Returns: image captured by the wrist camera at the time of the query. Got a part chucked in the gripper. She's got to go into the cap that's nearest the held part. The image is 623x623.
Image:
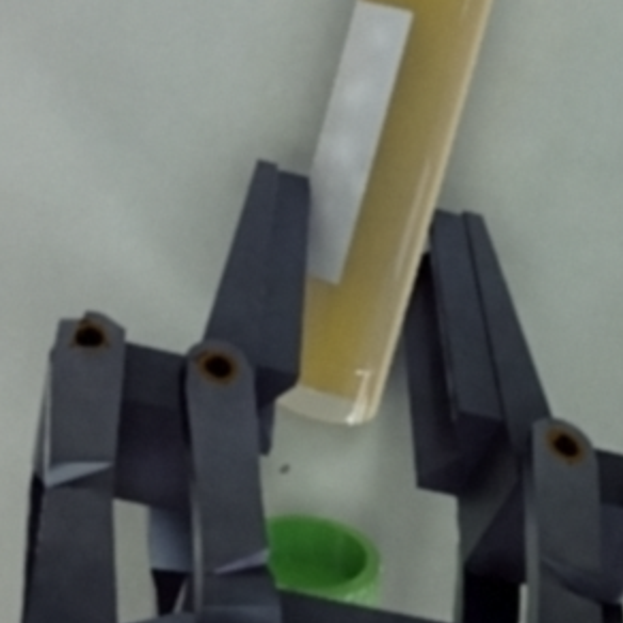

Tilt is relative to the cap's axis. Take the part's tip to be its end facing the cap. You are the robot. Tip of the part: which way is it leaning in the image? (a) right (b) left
b
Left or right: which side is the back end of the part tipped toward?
Right
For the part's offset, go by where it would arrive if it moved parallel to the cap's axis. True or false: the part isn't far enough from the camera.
False
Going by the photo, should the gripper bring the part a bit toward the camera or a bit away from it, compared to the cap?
A bit toward the camera, 2 mm.
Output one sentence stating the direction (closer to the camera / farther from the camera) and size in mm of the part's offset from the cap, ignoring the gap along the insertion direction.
The part is 2 mm farther from the camera.
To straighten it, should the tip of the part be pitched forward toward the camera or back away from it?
The tip should be pitched forward toward the camera.
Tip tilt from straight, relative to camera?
3° away from the camera.
